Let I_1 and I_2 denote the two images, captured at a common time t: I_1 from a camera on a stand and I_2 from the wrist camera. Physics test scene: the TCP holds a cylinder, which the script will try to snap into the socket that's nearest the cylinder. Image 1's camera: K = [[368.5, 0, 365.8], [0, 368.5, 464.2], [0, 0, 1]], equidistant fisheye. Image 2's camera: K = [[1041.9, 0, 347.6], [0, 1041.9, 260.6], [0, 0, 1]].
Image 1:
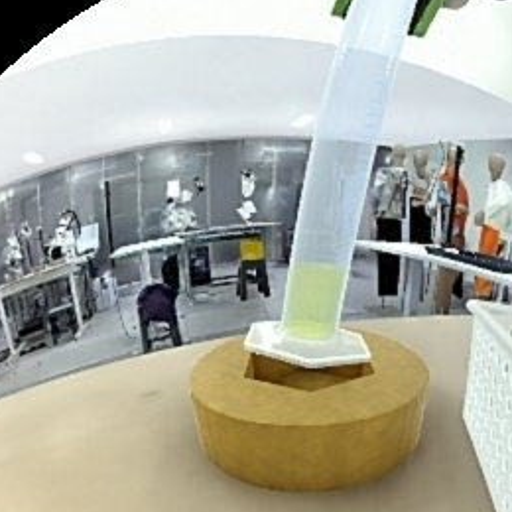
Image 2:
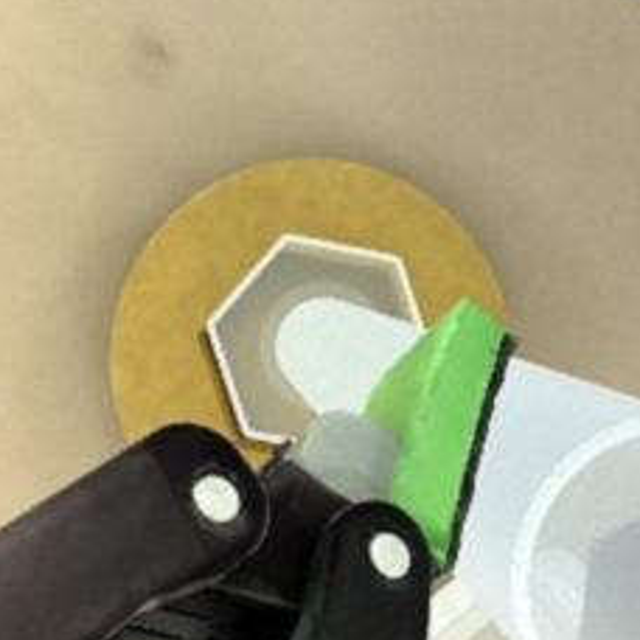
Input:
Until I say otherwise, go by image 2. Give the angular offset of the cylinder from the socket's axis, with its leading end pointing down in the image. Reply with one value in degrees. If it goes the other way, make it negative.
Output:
-4
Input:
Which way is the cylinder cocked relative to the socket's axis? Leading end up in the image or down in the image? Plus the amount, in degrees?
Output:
4 degrees up
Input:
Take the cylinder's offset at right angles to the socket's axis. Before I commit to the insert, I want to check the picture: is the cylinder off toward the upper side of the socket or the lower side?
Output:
It's off toward the upper side in the picture.
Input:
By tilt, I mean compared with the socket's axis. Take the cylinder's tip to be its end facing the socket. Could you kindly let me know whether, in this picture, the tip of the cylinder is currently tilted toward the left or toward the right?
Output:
The tip is tilted toward the left.
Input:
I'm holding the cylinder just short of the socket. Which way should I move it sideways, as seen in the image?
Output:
Left.
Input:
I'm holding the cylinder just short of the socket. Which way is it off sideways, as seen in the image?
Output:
Right.
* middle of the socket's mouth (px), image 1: (308, 360)
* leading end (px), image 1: (307, 343)
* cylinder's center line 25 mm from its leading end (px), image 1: (313, 301)
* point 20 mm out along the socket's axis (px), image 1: (308, 326)
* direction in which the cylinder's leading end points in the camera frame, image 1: [-0.20, 0.80, 0.57]
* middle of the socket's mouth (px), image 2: (312, 357)
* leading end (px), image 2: (321, 344)
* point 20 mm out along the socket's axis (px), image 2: (313, 360)
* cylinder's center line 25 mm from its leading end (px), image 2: (333, 352)
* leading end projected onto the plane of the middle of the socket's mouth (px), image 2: (321, 344)
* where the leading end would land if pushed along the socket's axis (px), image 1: (307, 356)
